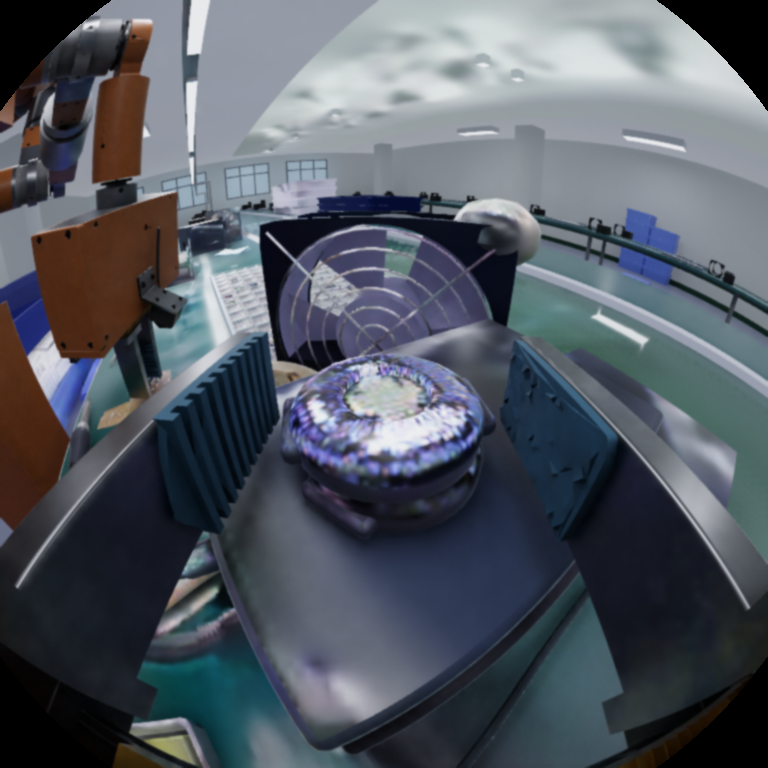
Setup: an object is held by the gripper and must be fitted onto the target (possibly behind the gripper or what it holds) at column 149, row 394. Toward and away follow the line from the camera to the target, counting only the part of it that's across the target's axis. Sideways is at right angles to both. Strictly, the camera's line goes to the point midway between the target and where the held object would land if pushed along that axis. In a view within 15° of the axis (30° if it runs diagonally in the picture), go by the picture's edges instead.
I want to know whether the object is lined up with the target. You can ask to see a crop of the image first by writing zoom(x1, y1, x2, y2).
zoom(100, 340, 200, 440)
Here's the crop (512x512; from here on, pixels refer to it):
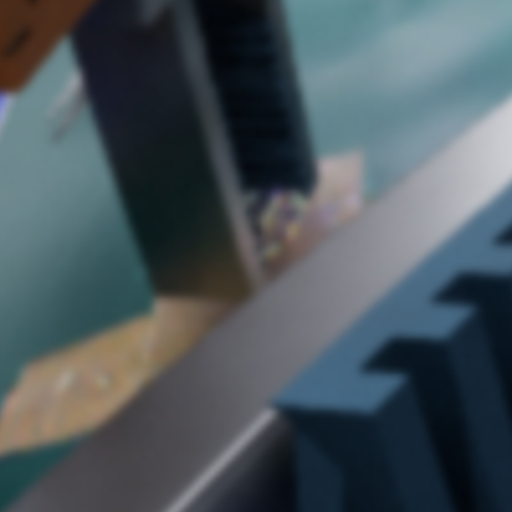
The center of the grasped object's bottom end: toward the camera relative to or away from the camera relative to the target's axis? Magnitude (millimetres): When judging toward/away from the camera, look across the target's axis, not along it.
Unclear from this view: probably between 3 mm toward and 7 mm away. I'd look again from closer, or from another side.
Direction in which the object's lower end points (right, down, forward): [-0.07, 0.79, 0.61]
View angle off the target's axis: 64°
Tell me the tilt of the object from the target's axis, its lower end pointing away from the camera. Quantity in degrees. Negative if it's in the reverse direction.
+5
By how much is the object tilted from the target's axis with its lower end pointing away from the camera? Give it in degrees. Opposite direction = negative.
+5
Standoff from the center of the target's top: 10 mm
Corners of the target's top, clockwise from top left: (162, 256), (365, 187), (360, 305), (136, 382)
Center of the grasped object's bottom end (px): (237, 230)
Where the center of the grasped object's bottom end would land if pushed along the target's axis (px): (255, 273)
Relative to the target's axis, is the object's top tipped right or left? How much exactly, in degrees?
0°
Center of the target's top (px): (254, 279)
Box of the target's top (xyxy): [136, 187, 365, 382]
